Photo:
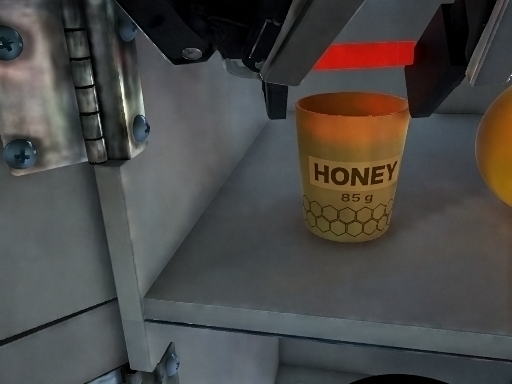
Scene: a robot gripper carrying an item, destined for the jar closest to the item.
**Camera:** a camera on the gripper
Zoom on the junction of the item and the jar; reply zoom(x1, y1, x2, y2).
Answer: zoom(200, 0, 440, 240)
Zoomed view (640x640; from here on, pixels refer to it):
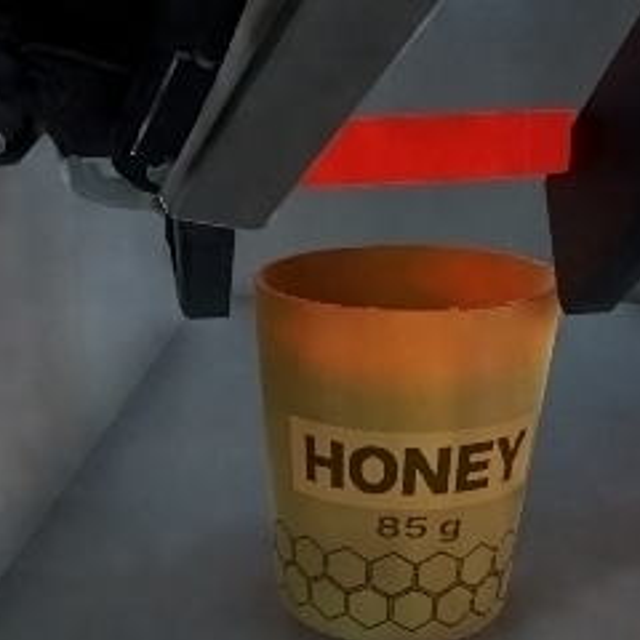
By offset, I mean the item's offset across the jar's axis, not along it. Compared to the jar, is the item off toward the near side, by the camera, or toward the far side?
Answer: Toward the near side, 6 mm.
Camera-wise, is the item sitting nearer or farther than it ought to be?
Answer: nearer
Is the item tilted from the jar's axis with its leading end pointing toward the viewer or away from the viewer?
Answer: toward
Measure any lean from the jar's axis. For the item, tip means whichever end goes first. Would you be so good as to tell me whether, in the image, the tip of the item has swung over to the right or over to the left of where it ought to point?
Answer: It has swung 2° over to the right.
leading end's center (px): [382, 177]
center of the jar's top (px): [404, 274]
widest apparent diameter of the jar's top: 314 px
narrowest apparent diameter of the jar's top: 68 px
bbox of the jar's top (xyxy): [252, 244, 566, 311]
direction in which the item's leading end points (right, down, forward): [0.04, 0.96, 0.29]
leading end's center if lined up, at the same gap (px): [410, 171]
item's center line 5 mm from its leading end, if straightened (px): [384, 140]
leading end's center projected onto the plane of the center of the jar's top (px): [378, 282]
